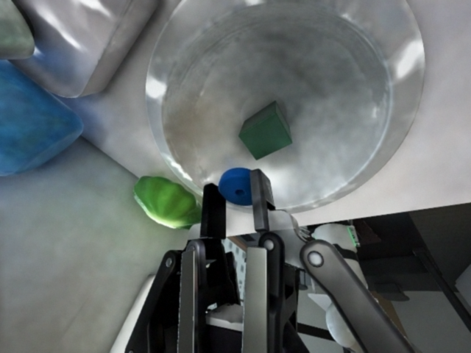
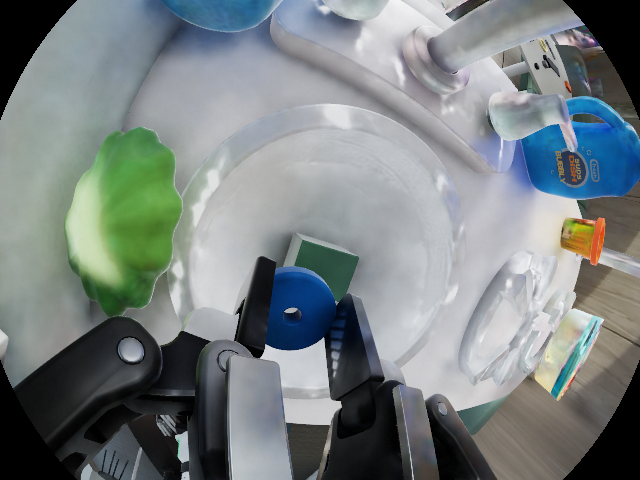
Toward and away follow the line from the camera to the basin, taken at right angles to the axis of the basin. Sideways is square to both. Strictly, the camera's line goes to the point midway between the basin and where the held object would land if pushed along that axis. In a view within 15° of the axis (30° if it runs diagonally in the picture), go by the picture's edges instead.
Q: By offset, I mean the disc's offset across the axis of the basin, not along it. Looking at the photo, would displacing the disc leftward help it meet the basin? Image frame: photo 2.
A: No
